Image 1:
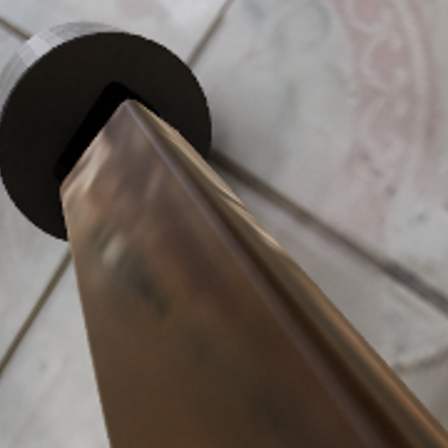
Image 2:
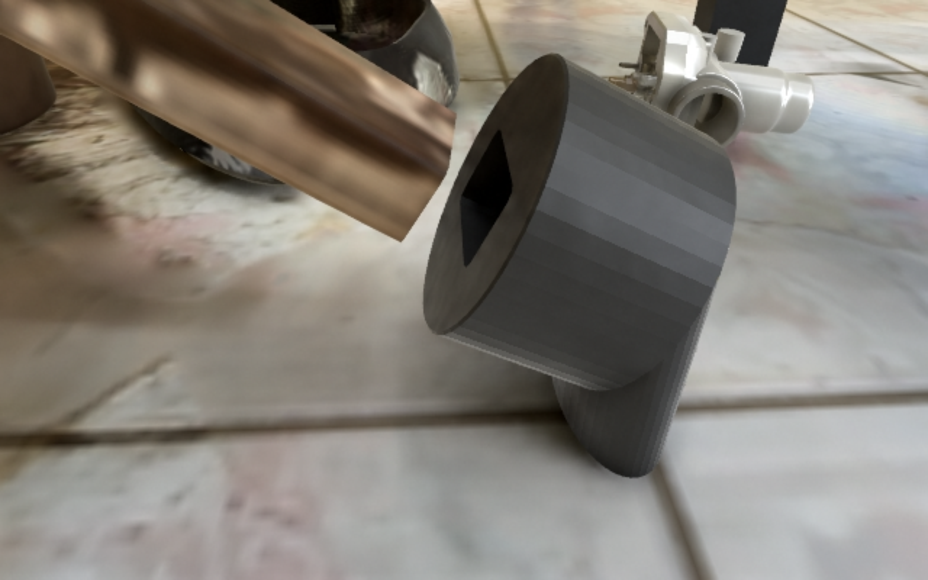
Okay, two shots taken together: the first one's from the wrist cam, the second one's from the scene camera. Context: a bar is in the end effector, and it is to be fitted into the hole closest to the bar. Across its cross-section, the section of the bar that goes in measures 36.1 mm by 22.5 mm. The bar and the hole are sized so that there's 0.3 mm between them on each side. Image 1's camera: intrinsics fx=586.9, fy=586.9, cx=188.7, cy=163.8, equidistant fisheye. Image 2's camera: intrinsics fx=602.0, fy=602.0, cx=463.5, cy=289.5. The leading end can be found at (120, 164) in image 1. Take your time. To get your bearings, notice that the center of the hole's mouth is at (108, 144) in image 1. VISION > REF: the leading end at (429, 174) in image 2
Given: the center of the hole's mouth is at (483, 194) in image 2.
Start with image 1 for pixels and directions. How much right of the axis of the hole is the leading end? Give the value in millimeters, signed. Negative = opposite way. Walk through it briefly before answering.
Leading end at (120, 164), hole at (108, 144)
Gap along the axis ≈ 13.6 mm
Pushed straight in, it lands at (109, 151)
Its miss has a component of 0.8 px right
Scale that way ≈ 3.06 px/mm
Offset = 0.8 / 3.06 = 0.3 mm
Final answer: 0.3
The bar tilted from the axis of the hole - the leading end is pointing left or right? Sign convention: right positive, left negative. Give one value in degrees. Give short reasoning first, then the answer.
Leading end at (120, 164)
50 mm back along its center line: (153, 235)
If it were straight, that would be at (177, 232)
The difference has a component of 23.8 px left
At about 4.32 px/mm, that's 23.8 / 4.32 = 5.5 mm
Its tail end leans asin(5.5 / 50) = 6° that way, so its leading end points right
Final answer: 6
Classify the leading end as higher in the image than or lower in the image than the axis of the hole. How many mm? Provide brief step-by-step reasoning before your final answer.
Leading end at (120, 164), hole at (108, 144)
Gap along the axis ≈ 13.6 mm
Pushed straight in, it lands at (109, 151)
Its miss has a component of 6.4 px down in the image
Scale that way ≈ 2.99 px/mm
Offset = 6.4 / 2.99 = 2.1 mm
Final answer: lower, 2.1 mm
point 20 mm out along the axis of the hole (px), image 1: (125, 163)
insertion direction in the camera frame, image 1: [-0.36, -0.31, 0.88]
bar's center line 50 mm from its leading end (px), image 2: (229, 58)
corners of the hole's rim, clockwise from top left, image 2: (499, 125), (514, 191), (464, 273), (459, 197)
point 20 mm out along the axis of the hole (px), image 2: (407, 161)
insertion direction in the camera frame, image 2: [0.89, 0.34, 0.30]
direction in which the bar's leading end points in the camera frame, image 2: [0.85, 0.44, 0.29]
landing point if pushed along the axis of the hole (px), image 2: (479, 196)
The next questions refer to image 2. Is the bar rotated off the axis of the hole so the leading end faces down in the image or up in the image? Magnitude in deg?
down, 6°
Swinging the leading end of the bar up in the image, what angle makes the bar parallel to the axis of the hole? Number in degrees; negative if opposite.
6
